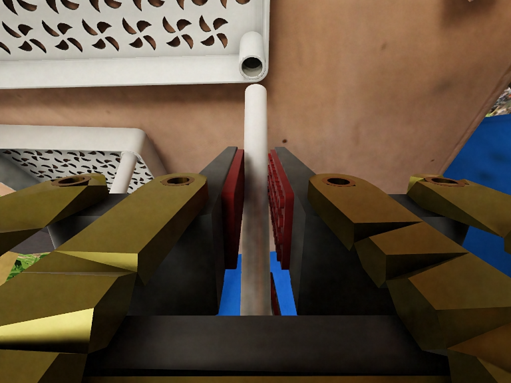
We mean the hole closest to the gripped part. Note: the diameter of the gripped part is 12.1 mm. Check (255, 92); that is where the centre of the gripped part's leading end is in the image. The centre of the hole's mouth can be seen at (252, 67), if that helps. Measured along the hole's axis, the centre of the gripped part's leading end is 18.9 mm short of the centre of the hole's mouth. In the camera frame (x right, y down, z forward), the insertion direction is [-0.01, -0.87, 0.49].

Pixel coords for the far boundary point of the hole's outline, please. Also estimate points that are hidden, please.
(252, 77)
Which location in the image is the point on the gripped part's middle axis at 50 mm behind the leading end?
(255, 172)
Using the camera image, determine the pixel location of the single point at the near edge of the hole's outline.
(252, 57)
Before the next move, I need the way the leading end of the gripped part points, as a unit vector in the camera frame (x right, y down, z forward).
[0.00, -0.94, 0.35]
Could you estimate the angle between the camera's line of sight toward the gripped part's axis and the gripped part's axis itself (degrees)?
46.2 degrees
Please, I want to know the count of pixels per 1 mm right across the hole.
1.7
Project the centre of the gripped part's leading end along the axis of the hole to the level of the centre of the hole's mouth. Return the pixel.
(255, 71)
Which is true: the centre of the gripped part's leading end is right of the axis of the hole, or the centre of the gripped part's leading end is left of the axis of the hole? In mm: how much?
Right, 2 mm
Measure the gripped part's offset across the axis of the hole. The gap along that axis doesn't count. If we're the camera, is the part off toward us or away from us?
away from us
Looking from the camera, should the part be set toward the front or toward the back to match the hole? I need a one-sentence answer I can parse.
It should be set toward the front.
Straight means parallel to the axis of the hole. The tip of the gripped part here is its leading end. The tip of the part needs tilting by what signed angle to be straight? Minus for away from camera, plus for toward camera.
-8.6°
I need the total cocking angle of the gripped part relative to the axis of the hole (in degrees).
8.6 degrees
